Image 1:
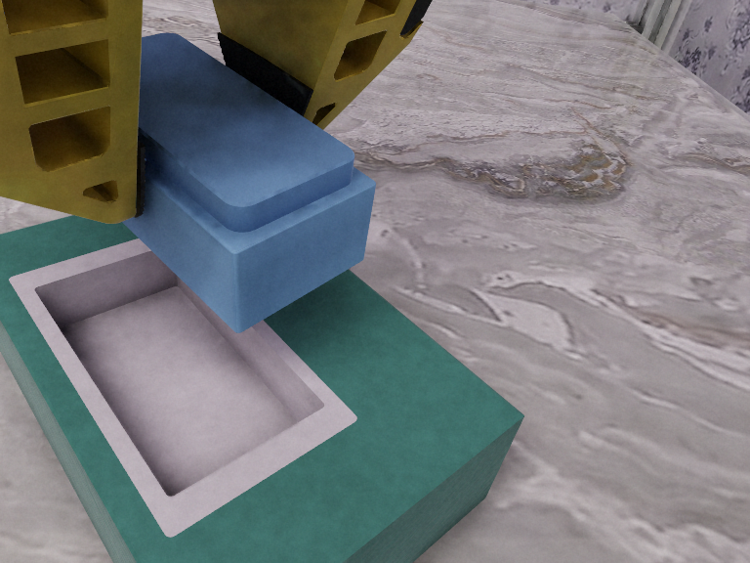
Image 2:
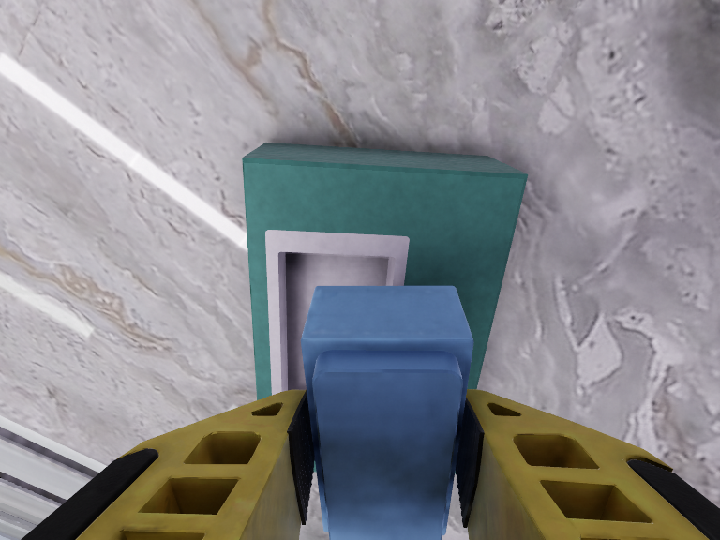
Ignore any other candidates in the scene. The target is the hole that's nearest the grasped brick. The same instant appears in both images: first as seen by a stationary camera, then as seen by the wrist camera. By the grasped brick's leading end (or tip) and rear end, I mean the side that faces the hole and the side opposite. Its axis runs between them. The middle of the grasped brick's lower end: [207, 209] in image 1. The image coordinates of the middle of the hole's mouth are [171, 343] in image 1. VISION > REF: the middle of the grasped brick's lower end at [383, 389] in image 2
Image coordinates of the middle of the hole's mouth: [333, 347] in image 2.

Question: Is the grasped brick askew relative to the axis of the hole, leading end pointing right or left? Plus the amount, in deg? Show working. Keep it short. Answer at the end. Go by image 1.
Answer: Leading end at [207, 209]
20 mm back along its center line: [200, 124]
If it were straight, that would be at [203, 120]
The difference has a component of 3.4 px left
At about 5.5 px/mm, that's 3.4 / 5.5 = 0.6 mm
Its rear end leans asin(0.6 / 20) = 2° that way, so its leading end points right
=> 2° right

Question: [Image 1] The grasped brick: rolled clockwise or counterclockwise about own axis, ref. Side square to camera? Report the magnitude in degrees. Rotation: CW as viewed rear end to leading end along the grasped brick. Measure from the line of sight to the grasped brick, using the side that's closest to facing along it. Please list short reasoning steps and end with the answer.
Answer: Across its leading end, its midline runs from [138, 238] to [267, 183]
Square to the camera, that would run from [127, 212] to [282, 205]
So it's rolled about 32° counterclockwise
=> 32° counterclockwise

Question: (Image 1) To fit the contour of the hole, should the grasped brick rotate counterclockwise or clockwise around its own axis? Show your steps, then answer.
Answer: Across its leading end, its midline runs from [138, 238] to [267, 183]
Matched to the hole, that would run from [135, 234] to [270, 186]
So it's rolled about 5° counterclockwise
=> clockwise

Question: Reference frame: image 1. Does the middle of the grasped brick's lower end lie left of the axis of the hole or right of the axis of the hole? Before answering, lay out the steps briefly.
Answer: Leading end at [207, 209], hole at [171, 343]
Gap along the axis ≈ 26.9 mm
Pushed straight in, it lands at [212, 304]
Its miss has a component of 43.4 px right
Scale that way ≈ 4.55 px/mm
Offset = 43.4 / 4.55 = 9.5 mm
=> right

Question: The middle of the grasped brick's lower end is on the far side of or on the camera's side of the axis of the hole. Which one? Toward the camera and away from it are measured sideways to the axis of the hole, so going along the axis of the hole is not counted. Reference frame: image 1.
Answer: far side

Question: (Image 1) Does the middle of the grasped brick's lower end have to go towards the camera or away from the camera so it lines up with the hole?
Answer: towards

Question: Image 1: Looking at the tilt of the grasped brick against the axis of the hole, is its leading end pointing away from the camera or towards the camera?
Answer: away

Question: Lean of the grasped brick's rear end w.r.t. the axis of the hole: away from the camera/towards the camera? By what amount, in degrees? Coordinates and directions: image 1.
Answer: 5° towards
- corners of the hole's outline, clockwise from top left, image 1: [33, 288], [173, 243], [326, 405], [168, 498]
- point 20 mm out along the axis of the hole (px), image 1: [163, 273]
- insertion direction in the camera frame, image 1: [-0.14, 0.77, 0.62]
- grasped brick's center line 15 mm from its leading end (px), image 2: [384, 438]
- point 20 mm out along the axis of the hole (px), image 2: [331, 389]
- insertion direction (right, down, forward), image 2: [-0.03, -0.42, 0.91]
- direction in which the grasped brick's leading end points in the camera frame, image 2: [0.04, -0.48, 0.88]
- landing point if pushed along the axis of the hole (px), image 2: [376, 331]
